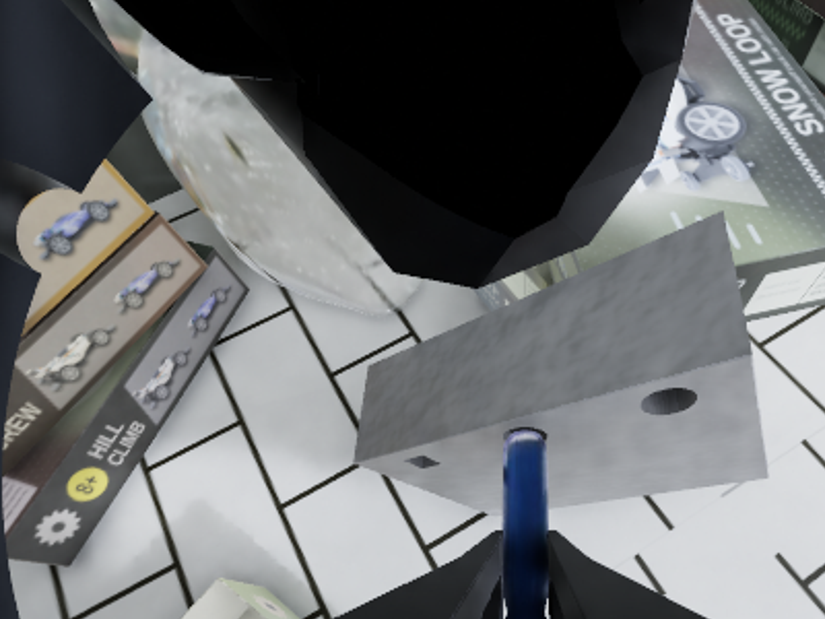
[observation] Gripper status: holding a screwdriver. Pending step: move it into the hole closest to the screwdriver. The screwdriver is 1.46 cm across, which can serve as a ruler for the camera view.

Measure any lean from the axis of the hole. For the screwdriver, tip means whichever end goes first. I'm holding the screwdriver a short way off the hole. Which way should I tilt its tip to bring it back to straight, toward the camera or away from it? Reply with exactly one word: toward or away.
toward
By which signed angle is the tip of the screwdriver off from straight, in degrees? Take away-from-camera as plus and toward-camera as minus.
+4°
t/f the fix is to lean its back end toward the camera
false
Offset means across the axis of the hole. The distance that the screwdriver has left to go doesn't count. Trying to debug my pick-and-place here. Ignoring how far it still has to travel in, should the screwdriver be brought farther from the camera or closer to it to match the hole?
Farther
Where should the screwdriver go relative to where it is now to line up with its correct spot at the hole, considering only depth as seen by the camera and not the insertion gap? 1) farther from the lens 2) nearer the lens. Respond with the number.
1
